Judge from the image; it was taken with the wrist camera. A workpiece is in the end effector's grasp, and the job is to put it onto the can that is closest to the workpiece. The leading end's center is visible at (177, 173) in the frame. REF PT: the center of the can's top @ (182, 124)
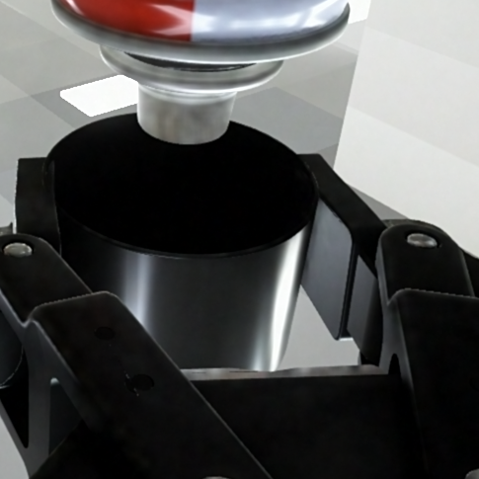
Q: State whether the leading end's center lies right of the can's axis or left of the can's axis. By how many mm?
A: 0.1 mm left
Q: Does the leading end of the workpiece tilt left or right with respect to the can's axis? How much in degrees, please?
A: 1 deg left
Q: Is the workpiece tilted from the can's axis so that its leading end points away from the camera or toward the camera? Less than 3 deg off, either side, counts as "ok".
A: ok
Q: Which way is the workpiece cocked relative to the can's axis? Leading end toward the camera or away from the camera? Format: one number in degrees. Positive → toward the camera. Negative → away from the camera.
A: 0
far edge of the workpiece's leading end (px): (183, 111)
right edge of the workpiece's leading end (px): (318, 187)
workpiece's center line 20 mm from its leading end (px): (169, 254)
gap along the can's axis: 10.7 mm
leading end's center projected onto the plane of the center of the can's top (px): (182, 124)
